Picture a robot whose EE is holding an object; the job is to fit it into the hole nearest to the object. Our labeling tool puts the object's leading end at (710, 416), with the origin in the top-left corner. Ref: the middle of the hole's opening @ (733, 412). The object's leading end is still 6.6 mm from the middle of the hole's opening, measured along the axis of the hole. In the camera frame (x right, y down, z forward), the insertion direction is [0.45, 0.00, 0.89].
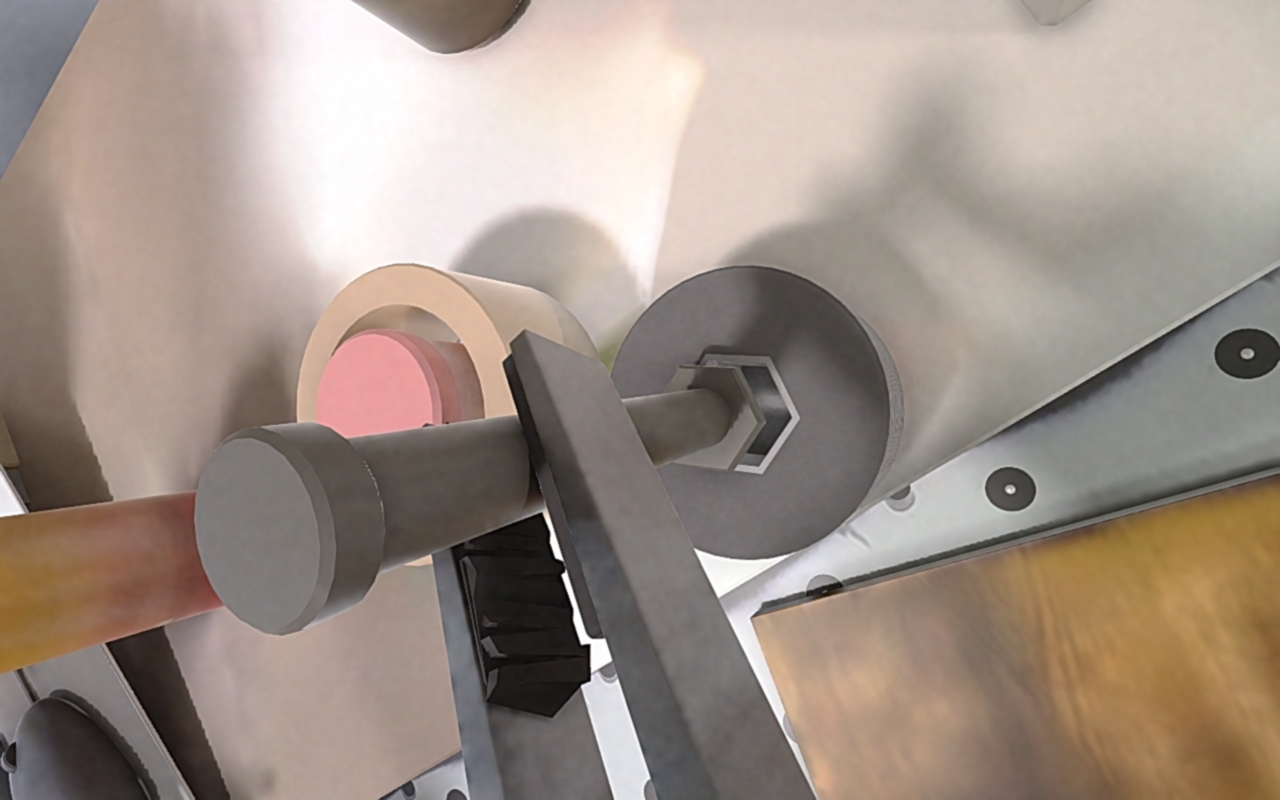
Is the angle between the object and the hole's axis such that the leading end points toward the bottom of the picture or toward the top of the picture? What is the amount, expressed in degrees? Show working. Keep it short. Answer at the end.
Leading end at (710, 416)
50 mm back along its center line: (637, 432)
If it were straight, that would be at (633, 421)
The difference has a component of 11.7 px toward the bottom of the picture
At about 4.42 px/mm, that's 11.7 / 4.42 = 2.6 mm
Its rear end leans asin(2.6 / 50) = 3° that way, so its leading end points toward the top of the picture
Answer: Up, 3°
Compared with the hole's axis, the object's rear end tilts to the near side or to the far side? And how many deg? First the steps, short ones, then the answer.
If it were straight, the object would be seen about 21° from end-on
It's seen about 20° from end-on
Its rear end leans 21 - 20 = 1° to the near side, so its leading end points to the far side
Answer: Near side, 1°
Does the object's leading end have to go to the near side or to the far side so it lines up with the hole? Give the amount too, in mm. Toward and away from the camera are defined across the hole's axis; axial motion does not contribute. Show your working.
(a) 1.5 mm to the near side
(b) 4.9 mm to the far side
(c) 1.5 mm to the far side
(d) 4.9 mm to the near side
Leading end at (710, 416), hole at (733, 412)
Gap along the axis ≈ 6.6 mm
Pushed straight in, it lands at (718, 415)
Its miss has a component of 15.4 px to the far side
Scale that way ≈ 3.15 px/mm
Offset = 15.4 / 3.15 = 4.9 mm
Answer: d
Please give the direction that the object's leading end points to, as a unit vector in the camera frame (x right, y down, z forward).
[0.43, -0.05, 0.90]
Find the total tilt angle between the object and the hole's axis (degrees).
3°
